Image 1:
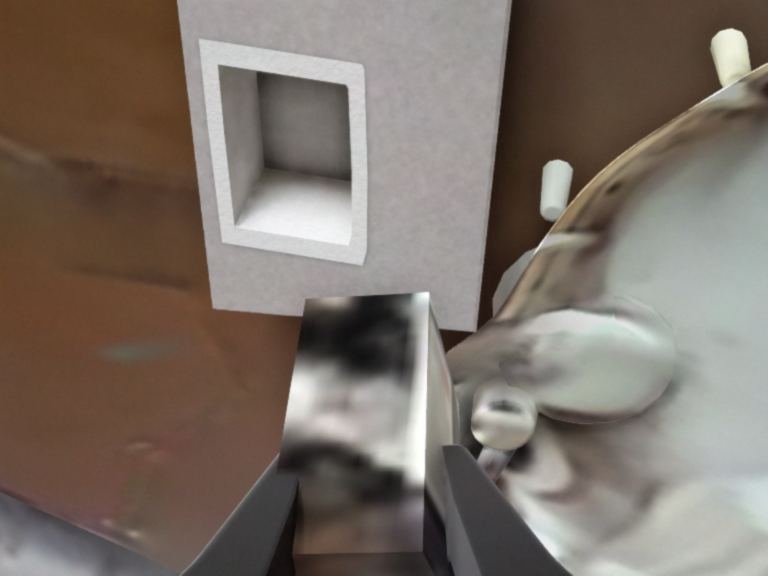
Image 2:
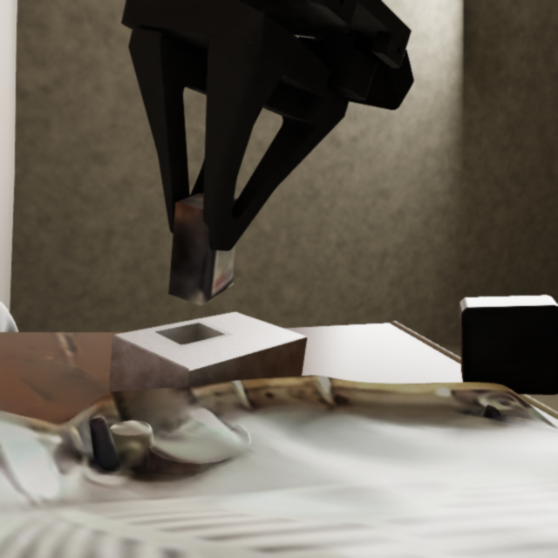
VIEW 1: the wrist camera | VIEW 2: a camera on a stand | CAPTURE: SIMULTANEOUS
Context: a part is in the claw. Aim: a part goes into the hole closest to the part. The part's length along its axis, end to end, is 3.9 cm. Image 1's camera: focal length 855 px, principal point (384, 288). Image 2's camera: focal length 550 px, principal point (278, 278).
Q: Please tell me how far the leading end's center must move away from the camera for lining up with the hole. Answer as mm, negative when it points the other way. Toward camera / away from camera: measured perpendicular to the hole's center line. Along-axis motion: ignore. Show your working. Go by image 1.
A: Image 1: leading end at (387, 354), hole at (288, 160)
Image 2: leading end at (202, 288), hole at (190, 333)
Let g be the gap along the axis, d the offset away from image 1's camera, and s the offset to the right in image 1
s ≈ 23.9 mm
In image 1 it looks 20.2 mm out along the axis: 0.49 g + 0.86 d - 0.14 s = 20.2
In image 2 it looks 19.5 mm out along the axis: 0.95 g - 0.16 d - 0.26 s = 19.5
Solving: g = 28.9 mm, d = 10.9 mm
Final answer: -10.9
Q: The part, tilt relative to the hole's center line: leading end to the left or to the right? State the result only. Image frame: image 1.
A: left
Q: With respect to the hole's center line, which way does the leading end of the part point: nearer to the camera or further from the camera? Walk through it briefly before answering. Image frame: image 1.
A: Leading end at (387, 354)
30 mm back along its center line: (378, 537)
If it were straight, that would be at (360, 509)
The difference has a component of 26.0 px further from the camera
At about 5.3 px/mm, that's 26.0 / 5.3 = 4.9 mm
Its tail end leans asin(4.9 / 30) = 9° that way, so its leading end points nearer to the camera
Final answer: nearer
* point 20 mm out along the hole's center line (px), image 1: (261, 220)
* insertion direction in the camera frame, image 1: [0.11, -0.57, 0.81]
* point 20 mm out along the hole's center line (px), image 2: (194, 293)
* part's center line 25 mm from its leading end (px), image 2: (203, 234)
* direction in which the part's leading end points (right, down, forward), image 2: [-0.07, 0.92, 0.39]
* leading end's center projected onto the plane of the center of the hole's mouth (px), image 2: (195, 351)
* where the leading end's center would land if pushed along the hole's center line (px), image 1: (404, 252)
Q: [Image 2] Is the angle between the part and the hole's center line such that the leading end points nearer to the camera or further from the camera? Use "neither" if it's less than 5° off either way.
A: further
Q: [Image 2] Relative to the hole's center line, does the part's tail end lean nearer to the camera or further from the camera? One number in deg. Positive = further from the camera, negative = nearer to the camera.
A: -11
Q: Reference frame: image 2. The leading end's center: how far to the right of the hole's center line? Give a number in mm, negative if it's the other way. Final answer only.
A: +3.0
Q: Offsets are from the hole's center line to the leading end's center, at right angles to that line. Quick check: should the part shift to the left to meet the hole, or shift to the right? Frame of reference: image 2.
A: It should shift to the left.
